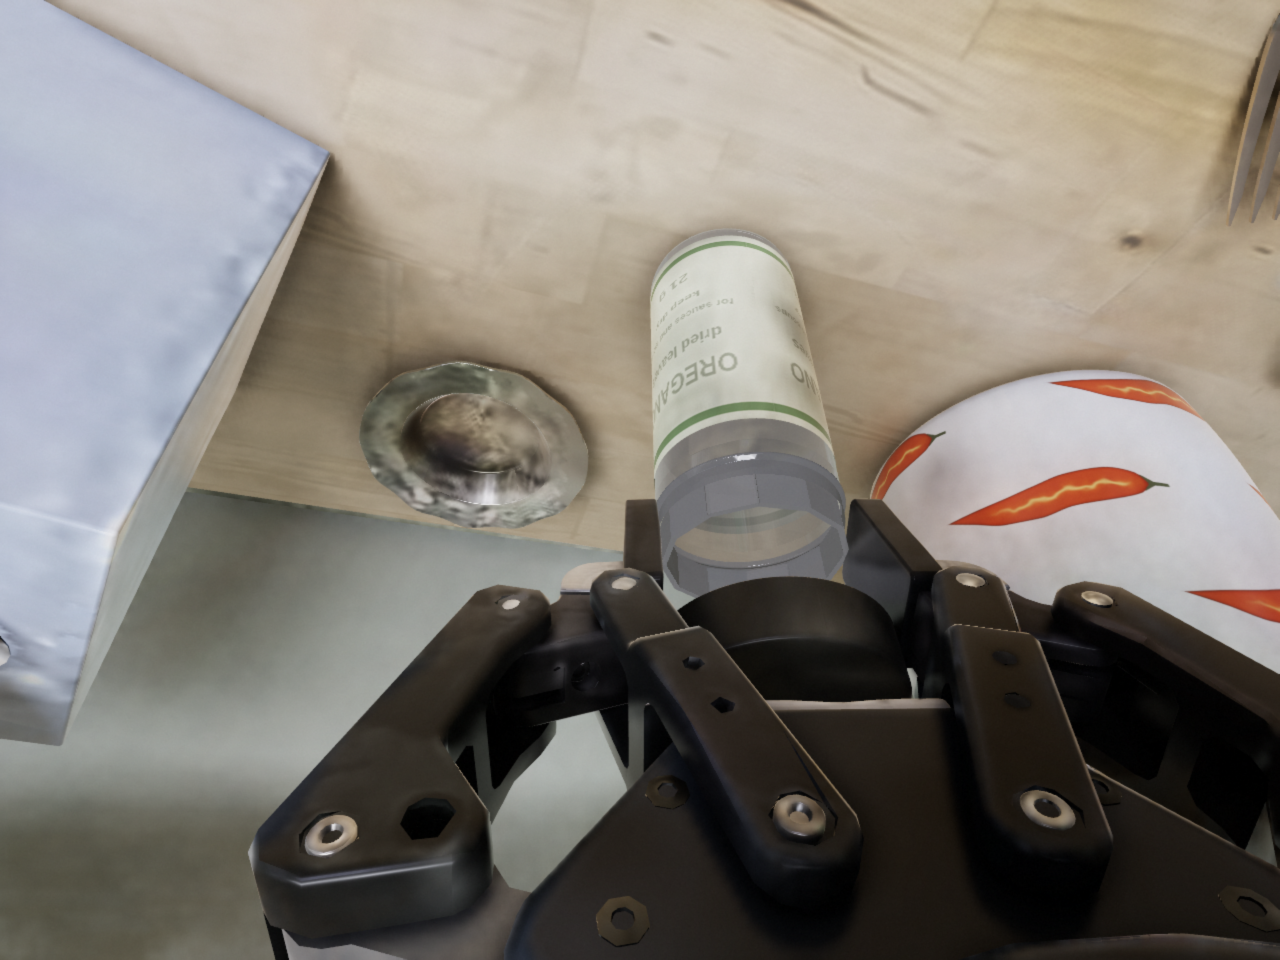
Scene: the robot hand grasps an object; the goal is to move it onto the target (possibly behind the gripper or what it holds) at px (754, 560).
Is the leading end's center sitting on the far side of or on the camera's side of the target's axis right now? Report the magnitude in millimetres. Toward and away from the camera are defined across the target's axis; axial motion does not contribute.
camera's side, 5.9 mm

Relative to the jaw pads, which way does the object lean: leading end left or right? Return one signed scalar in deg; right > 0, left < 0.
0

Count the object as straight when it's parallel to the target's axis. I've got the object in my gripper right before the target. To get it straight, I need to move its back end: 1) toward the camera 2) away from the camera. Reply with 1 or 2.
2

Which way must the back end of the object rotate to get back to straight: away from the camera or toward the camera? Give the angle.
Away from the camera, 7°

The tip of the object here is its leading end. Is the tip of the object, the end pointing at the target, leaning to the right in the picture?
No
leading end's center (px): [771, 653]
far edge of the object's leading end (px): [780, 713]
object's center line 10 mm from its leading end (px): [778, 696]
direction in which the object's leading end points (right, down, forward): [-0.02, -0.68, 0.73]
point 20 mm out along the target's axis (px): [765, 637]
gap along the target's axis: 26.7 mm
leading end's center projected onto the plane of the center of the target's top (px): [755, 546]
